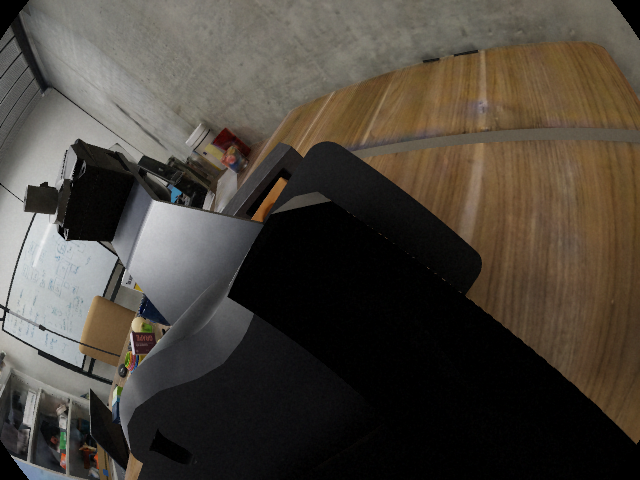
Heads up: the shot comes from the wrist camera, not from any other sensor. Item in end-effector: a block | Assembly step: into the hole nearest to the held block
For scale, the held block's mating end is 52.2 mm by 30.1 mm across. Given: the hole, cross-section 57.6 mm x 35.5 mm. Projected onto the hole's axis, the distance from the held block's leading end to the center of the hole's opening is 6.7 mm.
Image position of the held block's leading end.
x=277, y=205

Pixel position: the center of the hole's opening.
x=277, y=199

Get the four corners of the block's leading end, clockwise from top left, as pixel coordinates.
x=281, y=174, x=305, y=190, x=274, y=232, x=249, y=220

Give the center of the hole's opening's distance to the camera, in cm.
25.0 cm

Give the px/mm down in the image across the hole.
1.0

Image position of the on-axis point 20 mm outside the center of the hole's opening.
x=285, y=206

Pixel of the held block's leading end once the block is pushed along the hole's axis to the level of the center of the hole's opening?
x=275, y=202

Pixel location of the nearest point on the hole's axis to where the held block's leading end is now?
x=280, y=201

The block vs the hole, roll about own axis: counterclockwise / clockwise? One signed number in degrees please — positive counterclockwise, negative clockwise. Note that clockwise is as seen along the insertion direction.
8

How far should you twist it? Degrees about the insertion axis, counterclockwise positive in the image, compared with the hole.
-8

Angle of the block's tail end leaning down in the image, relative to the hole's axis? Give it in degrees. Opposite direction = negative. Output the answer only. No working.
5

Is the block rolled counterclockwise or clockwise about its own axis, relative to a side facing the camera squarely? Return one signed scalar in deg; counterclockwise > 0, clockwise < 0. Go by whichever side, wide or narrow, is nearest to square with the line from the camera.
21

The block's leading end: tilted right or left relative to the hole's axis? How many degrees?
Right, 2°
